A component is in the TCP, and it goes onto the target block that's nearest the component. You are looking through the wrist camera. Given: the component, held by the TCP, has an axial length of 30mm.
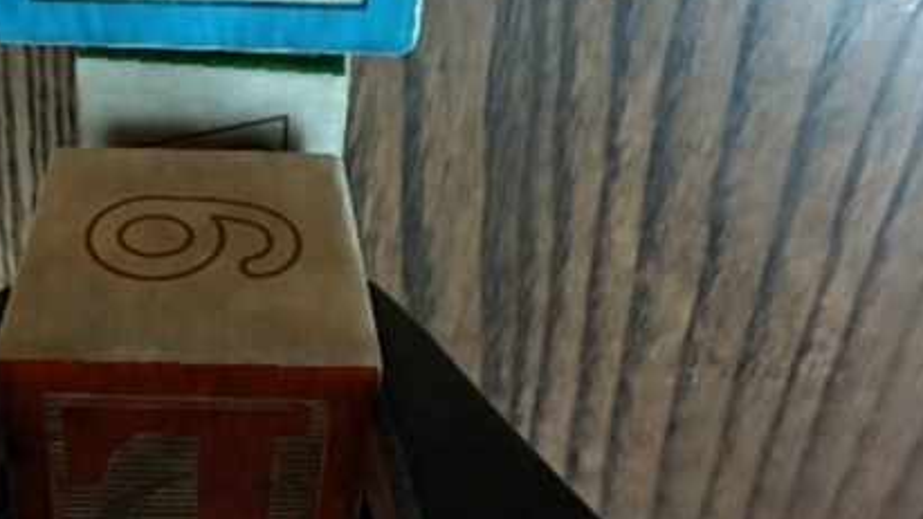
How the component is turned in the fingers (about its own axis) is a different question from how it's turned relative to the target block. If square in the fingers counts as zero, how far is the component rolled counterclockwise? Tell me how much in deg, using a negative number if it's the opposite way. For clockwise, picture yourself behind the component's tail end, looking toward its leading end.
0
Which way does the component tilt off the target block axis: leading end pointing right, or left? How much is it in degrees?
7° left
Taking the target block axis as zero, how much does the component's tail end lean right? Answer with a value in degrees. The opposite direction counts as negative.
+7
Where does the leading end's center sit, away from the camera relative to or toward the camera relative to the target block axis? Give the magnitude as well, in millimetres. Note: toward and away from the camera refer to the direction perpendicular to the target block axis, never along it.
5.4 mm away
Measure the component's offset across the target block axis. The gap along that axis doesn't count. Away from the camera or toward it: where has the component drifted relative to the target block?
Away from it
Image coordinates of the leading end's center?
(195, 257)
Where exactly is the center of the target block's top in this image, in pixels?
(207, 181)
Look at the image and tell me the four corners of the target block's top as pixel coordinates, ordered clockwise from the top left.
(70, 54), (350, 74), (329, 294), (86, 272)
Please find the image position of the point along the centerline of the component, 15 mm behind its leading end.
(191, 358)
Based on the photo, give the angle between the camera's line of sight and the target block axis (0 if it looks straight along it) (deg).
35
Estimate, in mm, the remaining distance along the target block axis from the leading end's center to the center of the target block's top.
7.0 mm
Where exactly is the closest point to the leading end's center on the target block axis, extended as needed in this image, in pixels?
(198, 217)
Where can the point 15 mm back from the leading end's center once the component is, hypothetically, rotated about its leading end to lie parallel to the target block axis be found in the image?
(173, 355)
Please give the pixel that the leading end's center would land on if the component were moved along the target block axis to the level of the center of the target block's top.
(204, 219)
